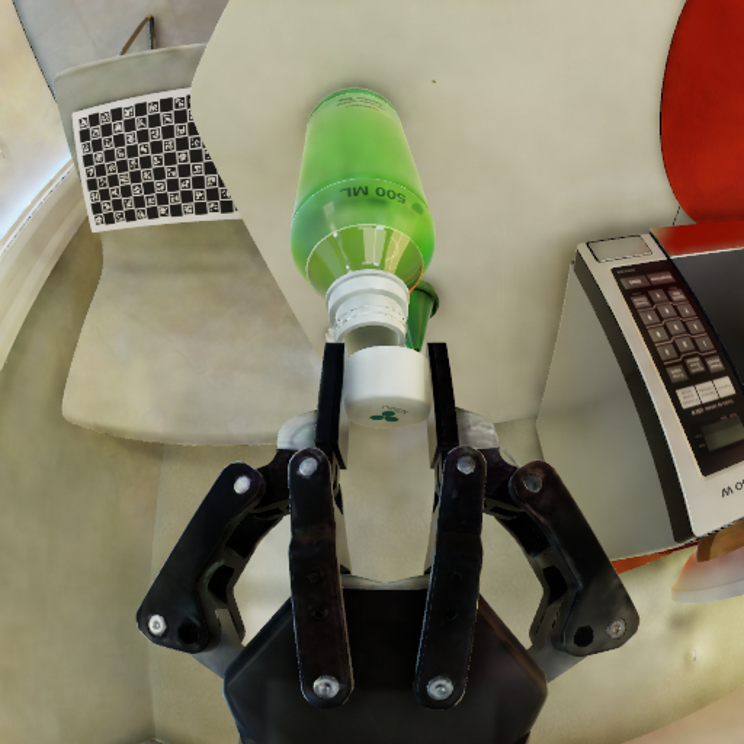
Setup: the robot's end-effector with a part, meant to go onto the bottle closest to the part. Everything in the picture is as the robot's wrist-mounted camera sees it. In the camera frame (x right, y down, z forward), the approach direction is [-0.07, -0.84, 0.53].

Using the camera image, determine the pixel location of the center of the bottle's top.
(370, 343)

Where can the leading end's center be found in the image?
(387, 367)

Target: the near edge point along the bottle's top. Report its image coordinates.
(368, 321)

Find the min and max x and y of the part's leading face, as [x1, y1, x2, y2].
[343, 343, 431, 386]

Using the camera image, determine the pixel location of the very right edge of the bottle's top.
(406, 340)

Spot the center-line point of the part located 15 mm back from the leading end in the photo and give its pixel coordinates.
(387, 407)

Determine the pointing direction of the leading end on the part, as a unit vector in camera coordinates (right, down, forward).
[0.02, -0.88, 0.47]

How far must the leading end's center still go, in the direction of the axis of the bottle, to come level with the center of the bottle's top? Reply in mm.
10 mm

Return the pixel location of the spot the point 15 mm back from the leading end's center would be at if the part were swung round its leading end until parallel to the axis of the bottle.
(391, 406)

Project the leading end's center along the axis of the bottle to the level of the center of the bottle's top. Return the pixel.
(384, 343)

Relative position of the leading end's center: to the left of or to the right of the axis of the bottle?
right

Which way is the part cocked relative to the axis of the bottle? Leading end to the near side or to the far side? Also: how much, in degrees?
near side, 4 degrees

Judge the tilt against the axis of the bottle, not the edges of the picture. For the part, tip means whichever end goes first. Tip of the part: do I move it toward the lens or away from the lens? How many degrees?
Away from the lens, 4°

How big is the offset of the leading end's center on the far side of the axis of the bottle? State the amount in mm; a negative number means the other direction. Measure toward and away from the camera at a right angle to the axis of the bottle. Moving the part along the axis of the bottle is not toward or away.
0

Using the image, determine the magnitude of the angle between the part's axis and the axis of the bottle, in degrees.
6 degrees
